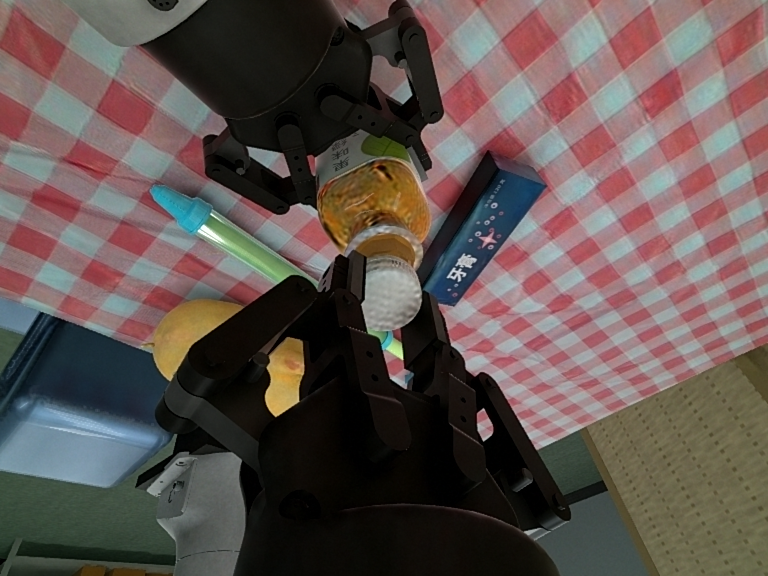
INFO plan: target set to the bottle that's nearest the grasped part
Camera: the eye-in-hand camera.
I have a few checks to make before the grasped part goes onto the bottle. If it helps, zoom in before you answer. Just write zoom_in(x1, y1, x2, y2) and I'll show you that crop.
zoom_in(320, 230, 440, 350)
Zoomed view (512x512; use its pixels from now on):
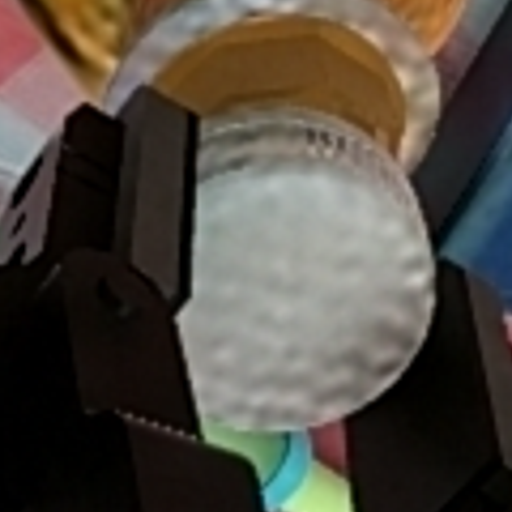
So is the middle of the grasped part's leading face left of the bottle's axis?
Yes
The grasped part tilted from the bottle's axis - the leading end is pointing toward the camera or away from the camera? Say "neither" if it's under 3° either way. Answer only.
Away
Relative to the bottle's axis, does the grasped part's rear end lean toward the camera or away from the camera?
Toward
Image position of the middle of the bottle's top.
[283, 181]
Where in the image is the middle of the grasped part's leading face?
[267, 244]
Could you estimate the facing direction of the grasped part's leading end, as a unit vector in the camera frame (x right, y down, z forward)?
[-0.08, -0.50, 0.87]
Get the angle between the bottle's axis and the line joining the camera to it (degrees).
43.0°
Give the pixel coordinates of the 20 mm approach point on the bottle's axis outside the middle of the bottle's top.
[306, 301]
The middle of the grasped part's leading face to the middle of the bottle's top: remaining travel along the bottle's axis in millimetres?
10.3 mm
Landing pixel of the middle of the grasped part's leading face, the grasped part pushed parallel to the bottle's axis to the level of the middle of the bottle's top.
[256, 184]
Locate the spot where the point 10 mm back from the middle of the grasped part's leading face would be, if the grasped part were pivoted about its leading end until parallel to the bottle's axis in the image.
[278, 307]
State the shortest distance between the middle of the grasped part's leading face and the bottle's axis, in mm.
3.2 mm
